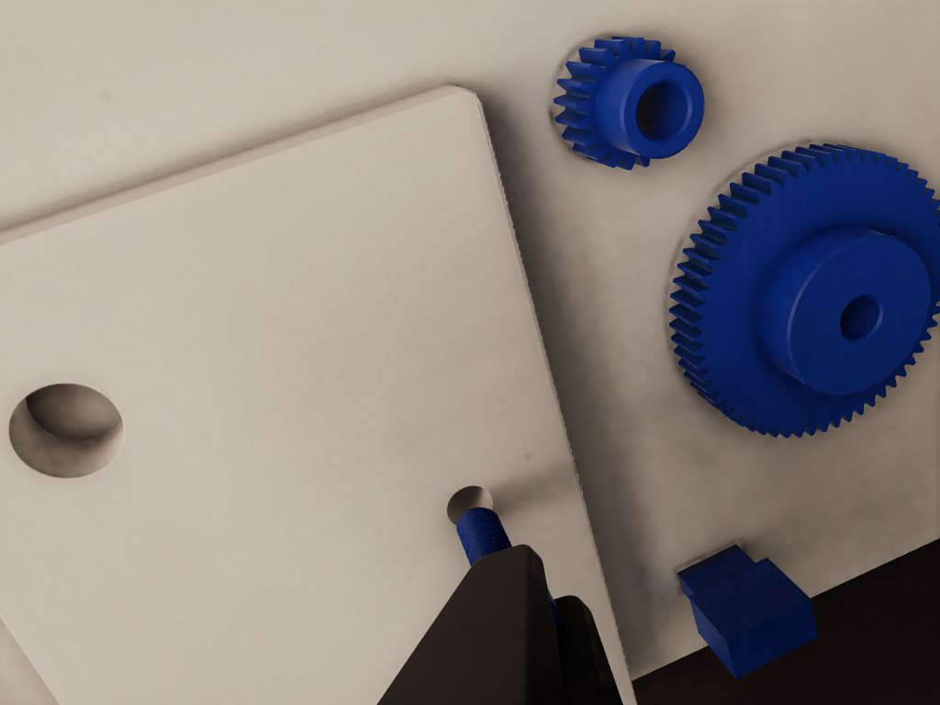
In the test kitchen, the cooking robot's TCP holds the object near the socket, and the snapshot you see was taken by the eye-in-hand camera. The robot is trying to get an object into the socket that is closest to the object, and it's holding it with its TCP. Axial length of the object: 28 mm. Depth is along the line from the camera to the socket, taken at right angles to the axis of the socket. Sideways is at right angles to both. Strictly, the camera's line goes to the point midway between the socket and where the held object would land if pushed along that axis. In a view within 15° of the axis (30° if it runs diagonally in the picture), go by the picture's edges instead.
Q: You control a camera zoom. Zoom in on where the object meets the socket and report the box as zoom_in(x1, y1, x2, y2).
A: zoom_in(430, 470, 530, 570)
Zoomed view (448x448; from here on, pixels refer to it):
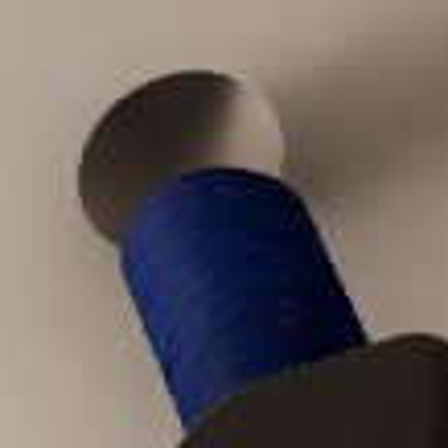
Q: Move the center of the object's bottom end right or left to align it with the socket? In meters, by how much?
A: 0.0003 m right
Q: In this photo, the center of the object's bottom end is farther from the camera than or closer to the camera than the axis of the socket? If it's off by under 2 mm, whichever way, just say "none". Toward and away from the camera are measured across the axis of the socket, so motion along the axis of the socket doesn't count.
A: none
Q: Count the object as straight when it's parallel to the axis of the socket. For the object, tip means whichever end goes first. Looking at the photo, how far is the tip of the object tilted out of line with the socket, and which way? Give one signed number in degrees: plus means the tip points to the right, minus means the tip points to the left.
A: 3°
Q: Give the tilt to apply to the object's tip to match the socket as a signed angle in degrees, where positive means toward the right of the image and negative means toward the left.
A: -3°
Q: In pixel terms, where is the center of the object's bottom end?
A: (214,240)
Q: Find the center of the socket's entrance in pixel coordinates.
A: (181,166)
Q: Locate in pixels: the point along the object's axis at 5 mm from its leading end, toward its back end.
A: (245,312)
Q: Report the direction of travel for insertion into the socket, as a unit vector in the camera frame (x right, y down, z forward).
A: [-0.28, -0.35, 0.89]
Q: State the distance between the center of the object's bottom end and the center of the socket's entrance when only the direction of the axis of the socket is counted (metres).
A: 0.0051
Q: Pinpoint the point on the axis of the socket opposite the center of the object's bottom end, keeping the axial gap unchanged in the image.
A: (216,228)
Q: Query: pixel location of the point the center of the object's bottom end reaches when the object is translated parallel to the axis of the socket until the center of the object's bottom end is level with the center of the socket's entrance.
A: (179,178)
